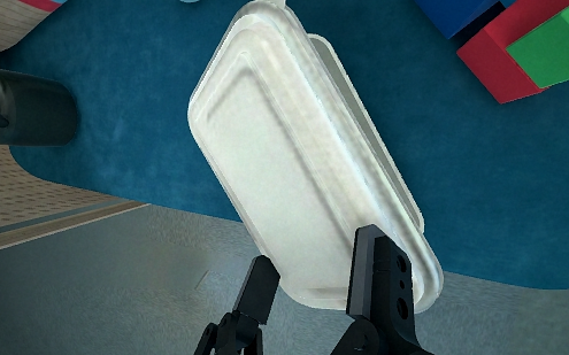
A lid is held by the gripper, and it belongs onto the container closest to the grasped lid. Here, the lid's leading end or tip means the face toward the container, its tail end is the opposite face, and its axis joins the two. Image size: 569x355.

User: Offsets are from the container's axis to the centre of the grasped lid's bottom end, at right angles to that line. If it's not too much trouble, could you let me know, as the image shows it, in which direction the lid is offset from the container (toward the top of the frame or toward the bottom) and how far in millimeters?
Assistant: Toward the bottom of the frame, 9.3 mm
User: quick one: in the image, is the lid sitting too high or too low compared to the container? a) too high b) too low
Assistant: b
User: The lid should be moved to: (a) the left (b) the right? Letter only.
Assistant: b
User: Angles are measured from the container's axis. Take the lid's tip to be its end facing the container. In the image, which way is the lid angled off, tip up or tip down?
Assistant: Tip up
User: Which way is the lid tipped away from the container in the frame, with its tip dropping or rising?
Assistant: rising
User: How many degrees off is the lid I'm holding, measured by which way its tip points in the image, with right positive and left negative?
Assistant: 22°
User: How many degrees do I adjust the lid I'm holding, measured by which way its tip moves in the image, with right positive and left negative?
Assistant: -22°
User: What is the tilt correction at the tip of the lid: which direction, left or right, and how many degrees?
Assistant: Left, 22°
